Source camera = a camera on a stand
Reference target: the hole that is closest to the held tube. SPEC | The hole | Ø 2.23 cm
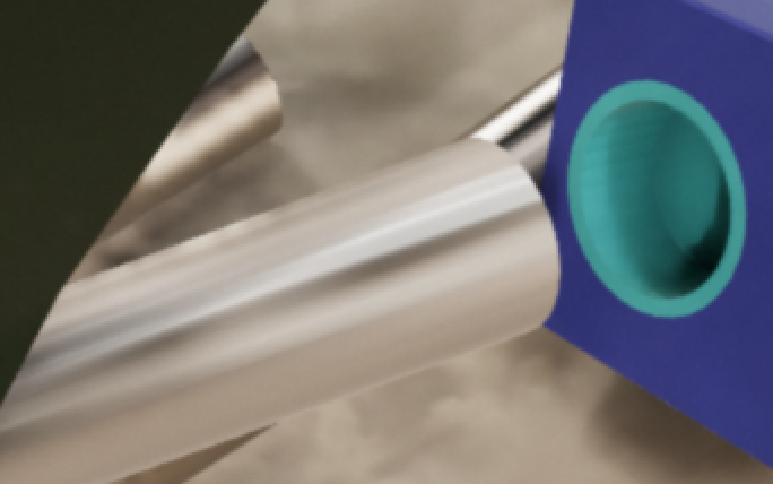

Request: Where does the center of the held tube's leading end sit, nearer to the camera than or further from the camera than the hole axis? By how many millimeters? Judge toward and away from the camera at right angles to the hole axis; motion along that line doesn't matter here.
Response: 0 mm
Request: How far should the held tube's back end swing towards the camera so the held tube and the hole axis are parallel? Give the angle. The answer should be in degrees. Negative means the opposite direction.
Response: 8.4
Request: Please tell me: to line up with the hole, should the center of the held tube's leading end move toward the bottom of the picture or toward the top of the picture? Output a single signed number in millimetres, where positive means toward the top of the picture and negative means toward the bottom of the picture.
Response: -1
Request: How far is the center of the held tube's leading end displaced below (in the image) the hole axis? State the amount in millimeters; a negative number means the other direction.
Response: -1
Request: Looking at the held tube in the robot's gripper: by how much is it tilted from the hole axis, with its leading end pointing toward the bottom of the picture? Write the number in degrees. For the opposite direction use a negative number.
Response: -4.5
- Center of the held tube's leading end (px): [498, 235]
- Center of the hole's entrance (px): [652, 201]
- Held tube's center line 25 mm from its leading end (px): [294, 309]
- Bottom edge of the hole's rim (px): [676, 298]
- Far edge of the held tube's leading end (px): [446, 248]
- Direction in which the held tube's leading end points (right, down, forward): [0.77, -0.37, 0.52]
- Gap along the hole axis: 24 mm
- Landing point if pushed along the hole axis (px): [648, 196]
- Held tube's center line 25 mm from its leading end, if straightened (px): [307, 284]
